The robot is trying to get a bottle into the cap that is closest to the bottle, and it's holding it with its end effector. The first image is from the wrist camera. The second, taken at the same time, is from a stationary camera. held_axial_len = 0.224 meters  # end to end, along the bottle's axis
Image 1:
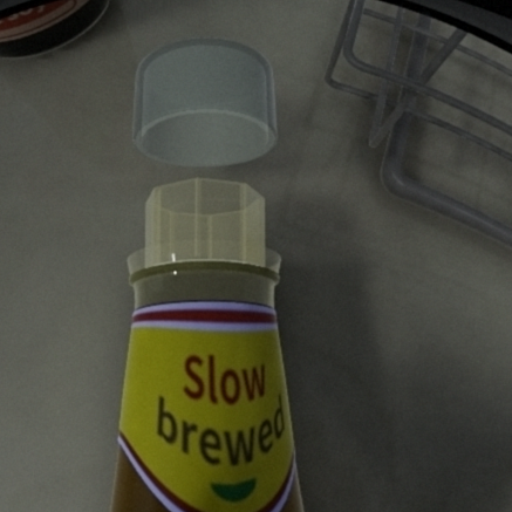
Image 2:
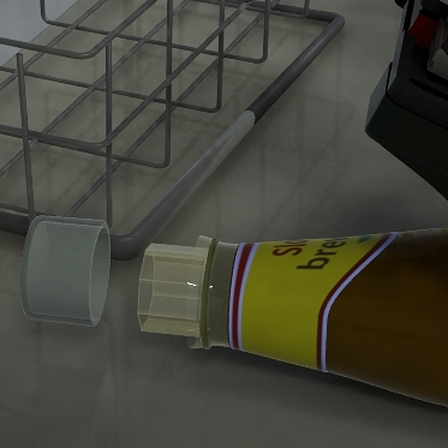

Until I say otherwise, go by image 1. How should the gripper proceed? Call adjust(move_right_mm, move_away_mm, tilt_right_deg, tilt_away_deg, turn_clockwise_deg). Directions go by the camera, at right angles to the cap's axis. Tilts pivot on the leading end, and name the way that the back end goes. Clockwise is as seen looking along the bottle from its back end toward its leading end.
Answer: adjust(0.2, -2.9, 1, 1, 0)
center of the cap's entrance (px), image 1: [204, 141]
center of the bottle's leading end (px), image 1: [204, 199]
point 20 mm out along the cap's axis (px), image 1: [205, 218]
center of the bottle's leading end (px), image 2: [146, 286]
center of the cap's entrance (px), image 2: [99, 273]
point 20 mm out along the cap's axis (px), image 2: [165, 280]
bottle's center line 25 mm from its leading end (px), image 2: [229, 294]
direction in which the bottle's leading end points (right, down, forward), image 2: [-0.97, -0.08, 0.23]
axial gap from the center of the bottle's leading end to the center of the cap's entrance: 0.014 m
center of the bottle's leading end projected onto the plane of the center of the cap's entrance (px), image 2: [99, 282]
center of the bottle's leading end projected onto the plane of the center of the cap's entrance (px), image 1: [204, 146]

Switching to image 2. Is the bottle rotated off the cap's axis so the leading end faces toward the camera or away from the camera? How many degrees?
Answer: 1° away
